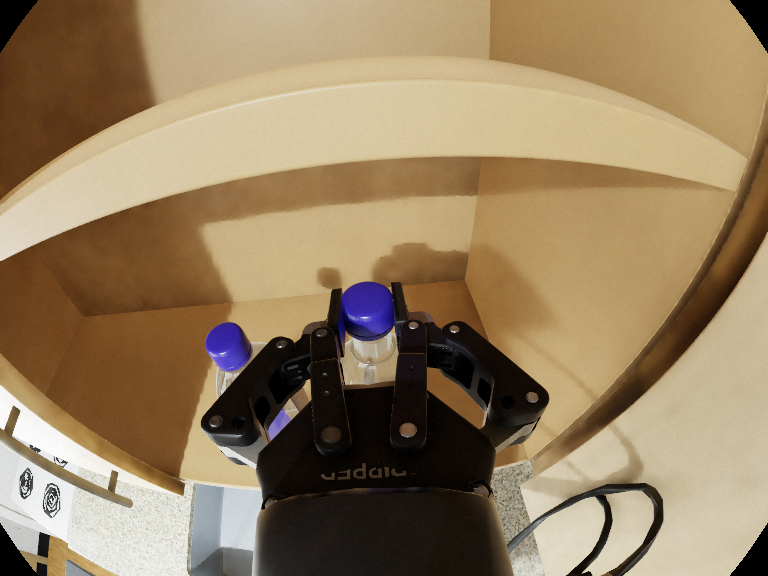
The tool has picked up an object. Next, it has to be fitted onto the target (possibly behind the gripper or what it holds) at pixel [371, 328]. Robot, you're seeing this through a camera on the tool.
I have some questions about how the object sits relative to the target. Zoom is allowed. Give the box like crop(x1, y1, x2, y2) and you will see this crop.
crop(310, 280, 420, 390)
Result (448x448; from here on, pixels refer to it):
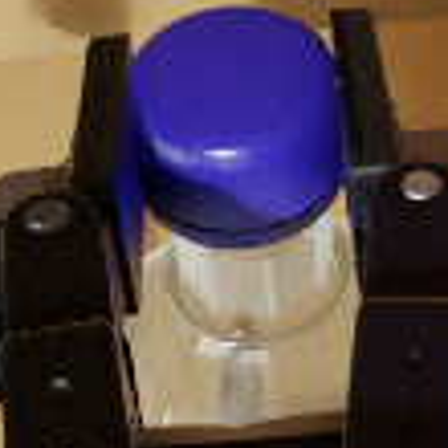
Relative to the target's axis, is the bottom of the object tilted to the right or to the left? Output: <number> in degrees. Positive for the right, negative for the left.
0
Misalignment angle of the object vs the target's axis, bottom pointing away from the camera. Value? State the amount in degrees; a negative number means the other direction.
0
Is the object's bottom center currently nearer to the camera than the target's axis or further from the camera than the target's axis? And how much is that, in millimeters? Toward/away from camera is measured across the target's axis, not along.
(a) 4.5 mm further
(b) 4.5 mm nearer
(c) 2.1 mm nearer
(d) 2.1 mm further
b
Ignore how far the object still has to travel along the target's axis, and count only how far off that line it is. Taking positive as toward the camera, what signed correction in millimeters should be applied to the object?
-4.5 mm
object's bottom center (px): (241, 165)
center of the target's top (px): (249, 197)
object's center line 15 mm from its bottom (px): (232, 94)
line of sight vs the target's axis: 39°
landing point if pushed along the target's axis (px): (248, 220)
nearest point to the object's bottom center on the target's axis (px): (242, 142)
